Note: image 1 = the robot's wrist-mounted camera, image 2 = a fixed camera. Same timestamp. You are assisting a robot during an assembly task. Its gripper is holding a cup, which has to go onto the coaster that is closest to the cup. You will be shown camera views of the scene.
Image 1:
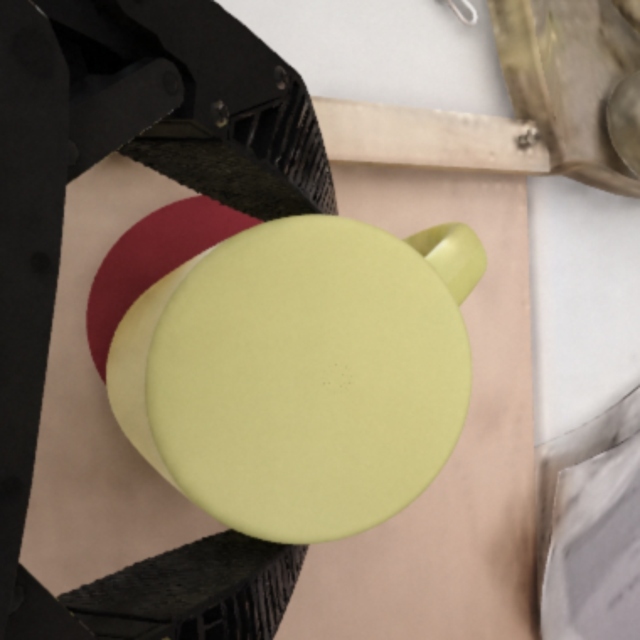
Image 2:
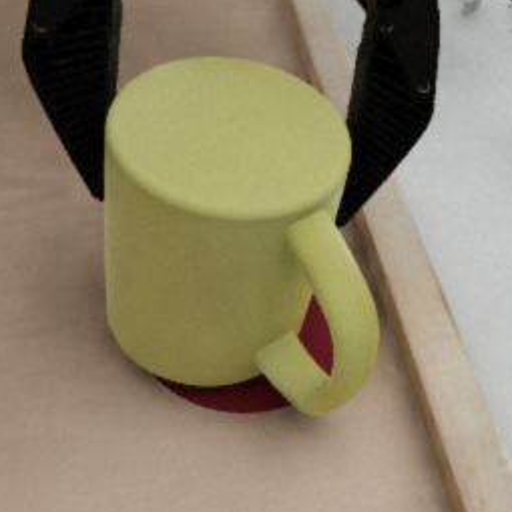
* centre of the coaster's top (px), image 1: (239, 320)
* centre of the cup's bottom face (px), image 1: (237, 369)
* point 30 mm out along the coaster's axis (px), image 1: (259, 328)
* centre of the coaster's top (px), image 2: (249, 315)
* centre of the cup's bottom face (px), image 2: (208, 303)
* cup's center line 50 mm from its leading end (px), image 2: (219, 219)
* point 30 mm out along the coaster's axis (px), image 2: (249, 267)
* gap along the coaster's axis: 7 mm
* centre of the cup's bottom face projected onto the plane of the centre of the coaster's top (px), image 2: (208, 314)
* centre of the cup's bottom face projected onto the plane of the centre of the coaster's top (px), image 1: (233, 366)
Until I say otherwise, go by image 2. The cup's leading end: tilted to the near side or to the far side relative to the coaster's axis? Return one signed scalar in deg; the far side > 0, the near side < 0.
2
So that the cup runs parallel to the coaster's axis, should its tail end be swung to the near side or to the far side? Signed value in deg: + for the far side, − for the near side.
2
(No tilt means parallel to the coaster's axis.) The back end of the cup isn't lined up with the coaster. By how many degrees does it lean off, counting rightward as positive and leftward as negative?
+7°
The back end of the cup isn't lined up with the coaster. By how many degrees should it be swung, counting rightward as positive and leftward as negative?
-7°
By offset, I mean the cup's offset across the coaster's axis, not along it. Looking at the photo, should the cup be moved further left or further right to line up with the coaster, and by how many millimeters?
Further right, 17 mm
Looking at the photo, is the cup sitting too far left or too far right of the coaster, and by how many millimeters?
Too far left, 17 mm
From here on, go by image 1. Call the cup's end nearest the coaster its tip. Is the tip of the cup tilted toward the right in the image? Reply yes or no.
no
